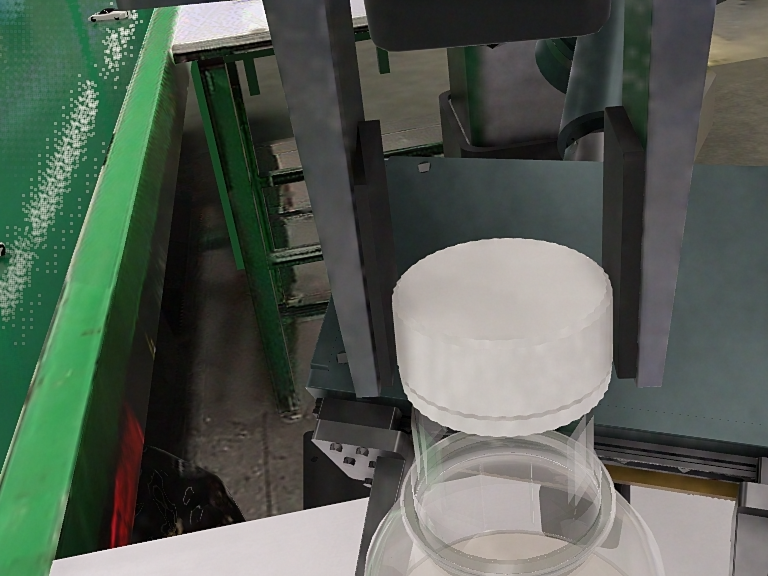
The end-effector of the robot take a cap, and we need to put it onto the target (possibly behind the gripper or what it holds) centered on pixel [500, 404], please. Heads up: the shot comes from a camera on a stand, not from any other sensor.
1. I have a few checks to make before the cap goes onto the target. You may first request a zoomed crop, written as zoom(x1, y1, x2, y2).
zoom(330, 180, 660, 510)
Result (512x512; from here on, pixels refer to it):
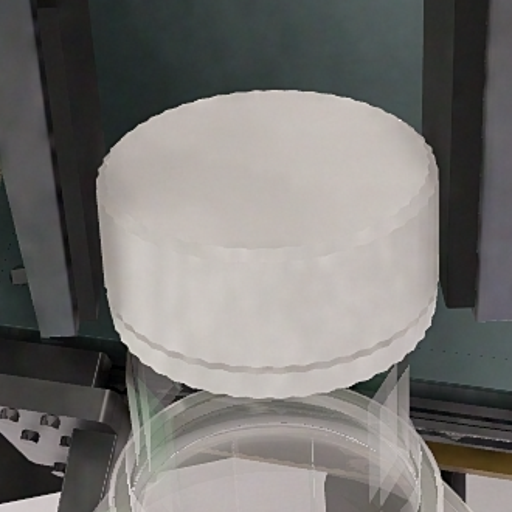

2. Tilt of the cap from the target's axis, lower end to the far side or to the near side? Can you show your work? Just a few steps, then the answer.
If it were straight, the cap would be seen about 53° from end-on
It's seen about 55° from end-on
Its tail end leans 55 - 53 = 2° to the far side, so its lower end points to the near side
Answer: near side

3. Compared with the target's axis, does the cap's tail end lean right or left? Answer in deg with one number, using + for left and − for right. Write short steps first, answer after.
Lower end at [270, 296]
10 mm back along its center line: [266, 225]
If it were straight, that would be at [266, 227]
The difference has a component of 0.9 px right
At about 8.72 px/mm, that's 0.9 / 8.72 = 0.1 mm
Its tail end leans asin(0.1 / 10) = 1° that way, so its lower end points left
Answer: -1

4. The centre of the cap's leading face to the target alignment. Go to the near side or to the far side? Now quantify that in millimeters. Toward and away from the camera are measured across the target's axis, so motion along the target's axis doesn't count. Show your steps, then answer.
Lower end at [270, 296], target at [263, 348]
Gap along the axis ≈ 3.2 mm
Pushed straight on, it lands at [271, 318]
Its miss has a component of 29.7 px to the far side
Scale that way ≈ 5.24 px/mm
Offset = 29.7 / 5.24 = 5.7 mm
Answer: near side, 5.7 mm
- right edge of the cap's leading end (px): [434, 290]
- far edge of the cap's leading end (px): [264, 212]
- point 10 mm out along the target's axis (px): [259, 278]
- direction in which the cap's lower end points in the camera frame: [0.11, 0.87, 0.48]
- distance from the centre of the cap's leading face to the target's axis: 5.8 mm
